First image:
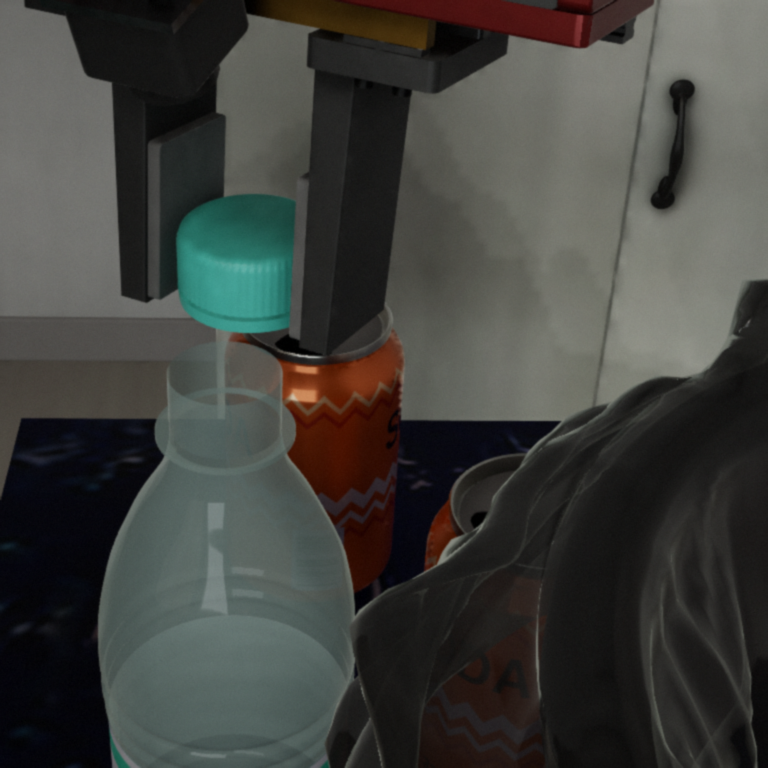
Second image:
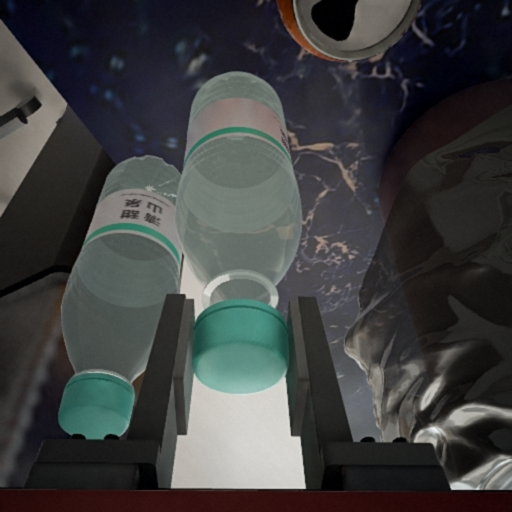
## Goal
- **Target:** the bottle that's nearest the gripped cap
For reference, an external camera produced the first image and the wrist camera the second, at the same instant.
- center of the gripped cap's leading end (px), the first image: (253, 291)
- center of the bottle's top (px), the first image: (225, 425)
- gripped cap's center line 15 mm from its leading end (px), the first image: (251, 233)
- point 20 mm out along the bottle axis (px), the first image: (224, 351)
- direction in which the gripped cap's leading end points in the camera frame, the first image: [-0.01, 0.81, 0.59]
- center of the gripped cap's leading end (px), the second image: (240, 330)
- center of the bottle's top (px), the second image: (240, 301)
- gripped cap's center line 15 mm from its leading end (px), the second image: (240, 365)
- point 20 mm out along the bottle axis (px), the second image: (241, 338)
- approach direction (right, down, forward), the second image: [-0.04, -0.64, 0.77]
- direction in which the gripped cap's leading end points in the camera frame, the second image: [-0.02, -0.68, 0.74]
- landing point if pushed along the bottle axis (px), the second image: (239, 277)
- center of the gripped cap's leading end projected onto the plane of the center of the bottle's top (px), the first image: (253, 395)
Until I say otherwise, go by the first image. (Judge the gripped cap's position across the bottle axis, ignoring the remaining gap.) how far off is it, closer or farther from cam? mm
farther, 12.0 mm
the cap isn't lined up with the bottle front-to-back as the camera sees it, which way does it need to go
forward, toward the camera
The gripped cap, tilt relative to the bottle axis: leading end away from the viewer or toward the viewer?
away
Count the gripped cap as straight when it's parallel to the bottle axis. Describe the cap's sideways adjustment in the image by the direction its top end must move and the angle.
Right, 2°
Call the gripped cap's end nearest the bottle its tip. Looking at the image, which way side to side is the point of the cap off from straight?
Right
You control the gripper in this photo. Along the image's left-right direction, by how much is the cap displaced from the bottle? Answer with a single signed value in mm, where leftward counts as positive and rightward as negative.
-6.6 mm
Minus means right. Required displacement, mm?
6.6 mm
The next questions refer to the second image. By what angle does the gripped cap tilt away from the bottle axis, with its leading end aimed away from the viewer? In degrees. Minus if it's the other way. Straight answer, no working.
-3
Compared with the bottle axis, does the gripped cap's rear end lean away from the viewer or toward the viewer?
away
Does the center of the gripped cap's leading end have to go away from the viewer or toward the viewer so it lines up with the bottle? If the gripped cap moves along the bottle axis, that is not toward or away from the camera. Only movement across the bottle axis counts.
away
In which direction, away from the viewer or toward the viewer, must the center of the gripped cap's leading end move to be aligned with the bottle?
away
